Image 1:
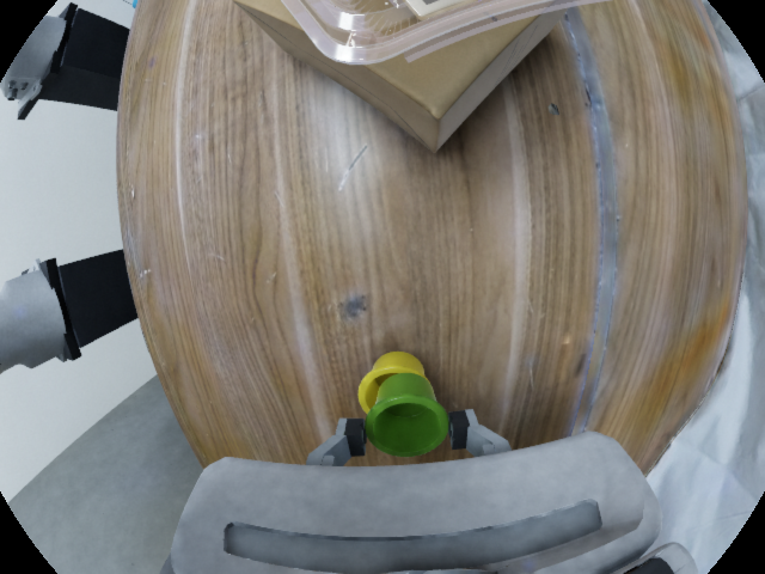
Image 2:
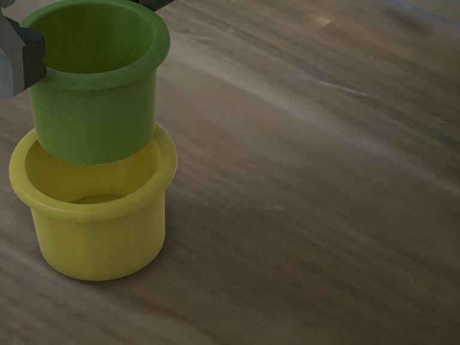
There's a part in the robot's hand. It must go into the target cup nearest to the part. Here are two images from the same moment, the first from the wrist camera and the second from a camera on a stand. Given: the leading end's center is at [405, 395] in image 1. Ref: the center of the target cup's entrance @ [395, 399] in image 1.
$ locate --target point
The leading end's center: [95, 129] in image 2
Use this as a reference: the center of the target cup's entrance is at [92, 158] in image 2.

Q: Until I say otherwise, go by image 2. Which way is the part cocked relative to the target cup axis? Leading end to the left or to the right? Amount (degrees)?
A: left, 2 degrees

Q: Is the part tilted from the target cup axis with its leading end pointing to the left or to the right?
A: left

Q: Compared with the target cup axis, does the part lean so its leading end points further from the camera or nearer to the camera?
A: nearer

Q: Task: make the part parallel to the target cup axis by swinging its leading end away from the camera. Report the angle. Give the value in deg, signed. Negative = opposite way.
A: 3

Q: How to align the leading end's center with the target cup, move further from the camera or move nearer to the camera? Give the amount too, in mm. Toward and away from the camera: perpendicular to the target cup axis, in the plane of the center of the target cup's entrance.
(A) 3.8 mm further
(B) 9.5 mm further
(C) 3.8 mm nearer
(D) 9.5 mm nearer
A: D

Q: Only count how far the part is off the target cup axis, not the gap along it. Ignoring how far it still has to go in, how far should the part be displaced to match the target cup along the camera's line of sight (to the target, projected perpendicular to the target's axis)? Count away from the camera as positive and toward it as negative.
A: -9.5 mm

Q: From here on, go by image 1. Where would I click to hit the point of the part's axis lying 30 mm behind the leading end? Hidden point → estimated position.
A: [406, 423]

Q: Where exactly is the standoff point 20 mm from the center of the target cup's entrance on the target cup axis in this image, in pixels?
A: [393, 416]

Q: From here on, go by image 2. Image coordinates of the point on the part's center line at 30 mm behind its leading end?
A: [90, 53]

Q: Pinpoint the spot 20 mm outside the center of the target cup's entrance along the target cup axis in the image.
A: [86, 110]

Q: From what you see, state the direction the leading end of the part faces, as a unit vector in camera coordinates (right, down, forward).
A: [0.01, 0.79, 0.61]

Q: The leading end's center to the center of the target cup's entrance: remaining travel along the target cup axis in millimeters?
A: 4.0 mm

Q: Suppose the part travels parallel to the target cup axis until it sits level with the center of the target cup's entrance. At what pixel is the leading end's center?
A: [96, 139]

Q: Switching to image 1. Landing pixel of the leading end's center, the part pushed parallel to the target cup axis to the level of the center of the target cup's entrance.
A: [406, 392]
